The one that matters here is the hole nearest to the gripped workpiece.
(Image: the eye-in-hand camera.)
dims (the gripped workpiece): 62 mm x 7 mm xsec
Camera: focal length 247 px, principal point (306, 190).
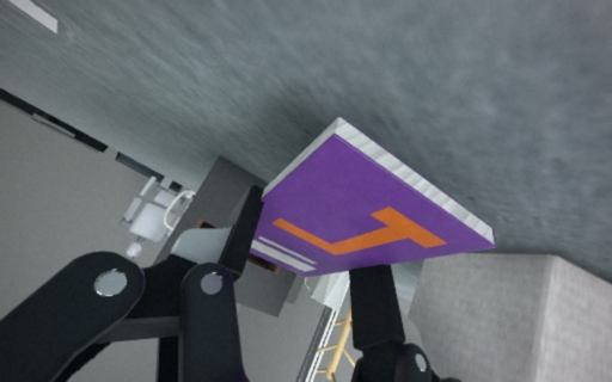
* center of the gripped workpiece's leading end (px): (266, 254)
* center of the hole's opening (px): (240, 248)
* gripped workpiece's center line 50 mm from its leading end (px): (308, 237)
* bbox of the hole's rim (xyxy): [193, 221, 281, 273]
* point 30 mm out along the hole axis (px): (249, 254)
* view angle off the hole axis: 13.7 degrees
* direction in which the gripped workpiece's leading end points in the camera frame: [-0.51, 0.36, 0.78]

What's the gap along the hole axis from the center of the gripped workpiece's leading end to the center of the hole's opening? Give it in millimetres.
Unclear when looking along the axis: probably 35 to 56 mm. A look from the side would settle it.
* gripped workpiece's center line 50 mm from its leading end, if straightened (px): (300, 271)
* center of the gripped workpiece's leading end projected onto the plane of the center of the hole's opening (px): (250, 245)
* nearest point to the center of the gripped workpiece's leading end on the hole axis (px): (254, 257)

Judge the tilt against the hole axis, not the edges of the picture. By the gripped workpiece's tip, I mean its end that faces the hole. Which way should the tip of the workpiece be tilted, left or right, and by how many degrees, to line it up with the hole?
Right, 6.0 degrees

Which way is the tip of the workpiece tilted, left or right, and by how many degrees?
Left, 6.0 degrees

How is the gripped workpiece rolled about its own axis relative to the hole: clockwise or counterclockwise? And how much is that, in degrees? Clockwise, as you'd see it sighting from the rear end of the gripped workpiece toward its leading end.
counterclockwise, 0.4 degrees

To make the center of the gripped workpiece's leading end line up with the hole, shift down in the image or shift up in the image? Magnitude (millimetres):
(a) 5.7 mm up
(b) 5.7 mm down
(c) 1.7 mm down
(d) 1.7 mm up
c

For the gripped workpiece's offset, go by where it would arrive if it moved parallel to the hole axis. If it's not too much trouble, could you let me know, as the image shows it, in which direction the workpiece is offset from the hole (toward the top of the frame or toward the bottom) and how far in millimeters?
Toward the top of the frame, 1.7 mm

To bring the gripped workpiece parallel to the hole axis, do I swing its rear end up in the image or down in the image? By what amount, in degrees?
down, 16.7 degrees

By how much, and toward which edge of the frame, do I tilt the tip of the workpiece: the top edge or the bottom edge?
16.7° toward the top edge
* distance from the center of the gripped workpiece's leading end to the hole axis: 7.6 mm
